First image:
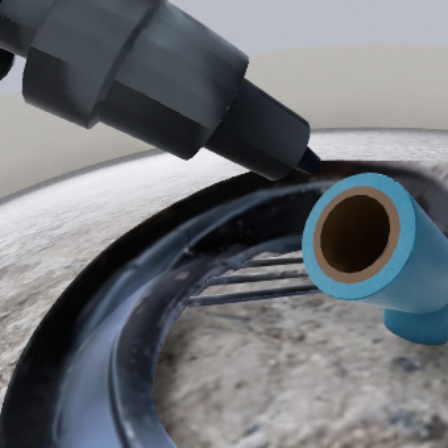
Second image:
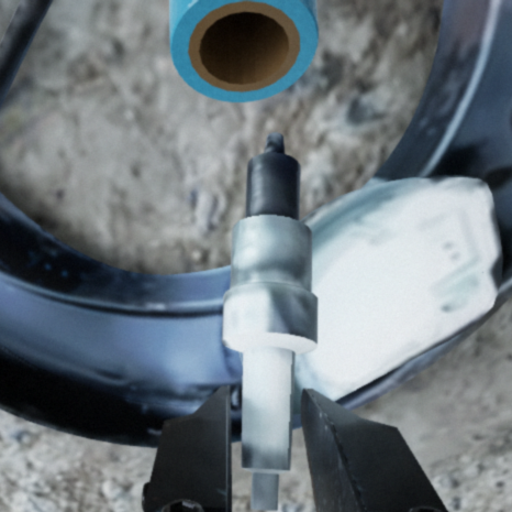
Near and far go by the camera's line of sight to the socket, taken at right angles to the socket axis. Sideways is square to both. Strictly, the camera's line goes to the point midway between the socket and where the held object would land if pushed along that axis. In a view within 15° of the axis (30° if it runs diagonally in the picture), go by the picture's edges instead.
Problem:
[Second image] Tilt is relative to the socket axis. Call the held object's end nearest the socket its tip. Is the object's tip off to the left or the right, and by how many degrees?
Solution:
The right, 3.8°
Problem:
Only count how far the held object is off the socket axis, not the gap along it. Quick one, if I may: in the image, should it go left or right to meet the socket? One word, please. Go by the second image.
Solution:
left
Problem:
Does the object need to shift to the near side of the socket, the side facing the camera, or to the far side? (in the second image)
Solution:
far
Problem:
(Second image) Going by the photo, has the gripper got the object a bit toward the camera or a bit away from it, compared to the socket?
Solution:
A bit toward the camera, 5.9 mm.
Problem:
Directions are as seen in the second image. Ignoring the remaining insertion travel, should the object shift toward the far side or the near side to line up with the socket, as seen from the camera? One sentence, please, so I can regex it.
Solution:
It should shift toward the far side.
